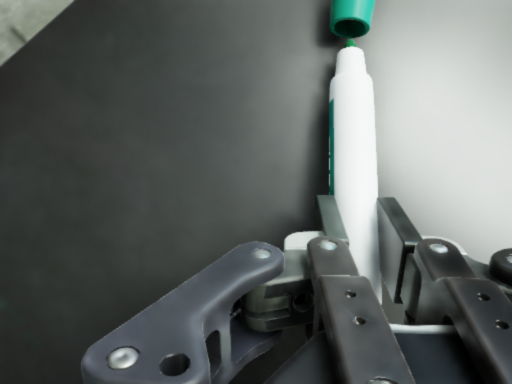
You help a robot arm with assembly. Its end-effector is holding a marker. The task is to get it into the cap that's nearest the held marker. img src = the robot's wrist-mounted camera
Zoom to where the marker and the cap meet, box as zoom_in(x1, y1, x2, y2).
zoom_in(290, 0, 430, 140)
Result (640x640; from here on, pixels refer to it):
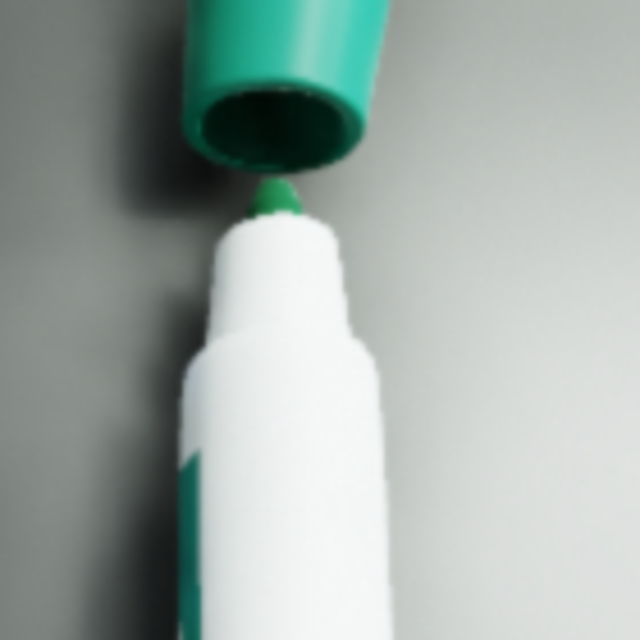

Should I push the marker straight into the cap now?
Not yet. Tilt the marker's rear end 7.9 degrees to the left and 8.8 degrees away from the viewer, pivoting on its leading end. Move the marker 1 mm to the left and 5 mm toward the viewer. Then push it straight in.
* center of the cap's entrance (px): (272,130)
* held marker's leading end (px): (274,187)
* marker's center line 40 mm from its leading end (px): (282,562)
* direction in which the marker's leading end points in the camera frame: [0.05, -0.94, 0.34]
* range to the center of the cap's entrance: 20.8 cm
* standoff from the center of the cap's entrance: 3 mm
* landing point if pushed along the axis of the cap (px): (278,160)
